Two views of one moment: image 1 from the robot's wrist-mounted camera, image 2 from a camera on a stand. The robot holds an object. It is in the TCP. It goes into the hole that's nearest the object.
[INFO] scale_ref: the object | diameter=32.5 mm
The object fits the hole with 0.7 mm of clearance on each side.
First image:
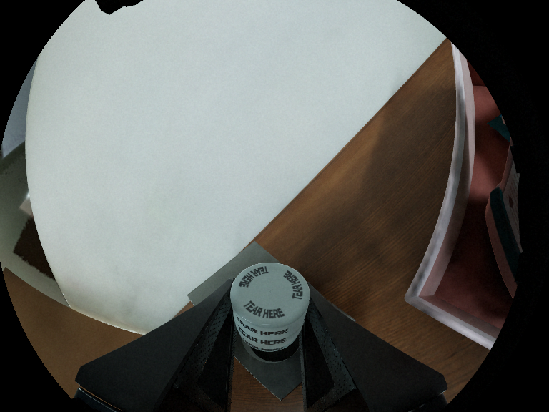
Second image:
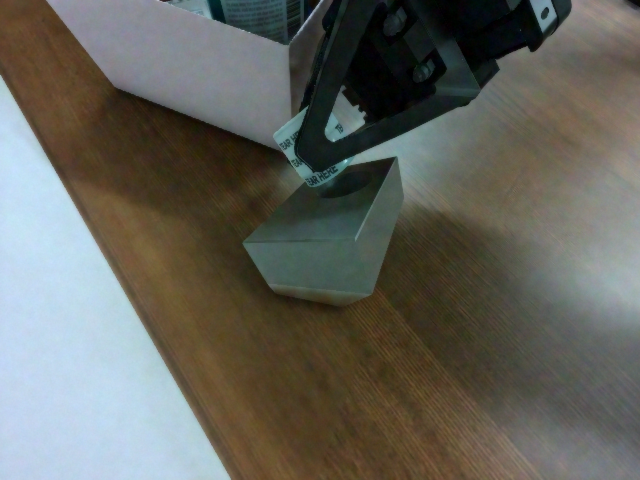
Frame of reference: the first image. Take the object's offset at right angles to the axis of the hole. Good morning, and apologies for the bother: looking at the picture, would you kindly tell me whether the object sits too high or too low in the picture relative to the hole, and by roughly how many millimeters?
Too high, by 4 mm
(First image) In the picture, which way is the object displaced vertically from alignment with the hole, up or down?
Up
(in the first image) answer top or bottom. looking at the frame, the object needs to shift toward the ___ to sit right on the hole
bottom
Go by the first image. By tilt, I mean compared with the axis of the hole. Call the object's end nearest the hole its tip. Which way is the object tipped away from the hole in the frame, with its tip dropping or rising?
dropping
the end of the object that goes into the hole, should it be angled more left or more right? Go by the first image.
right
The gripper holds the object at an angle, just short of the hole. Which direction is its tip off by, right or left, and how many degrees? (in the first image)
Left, 7 degrees
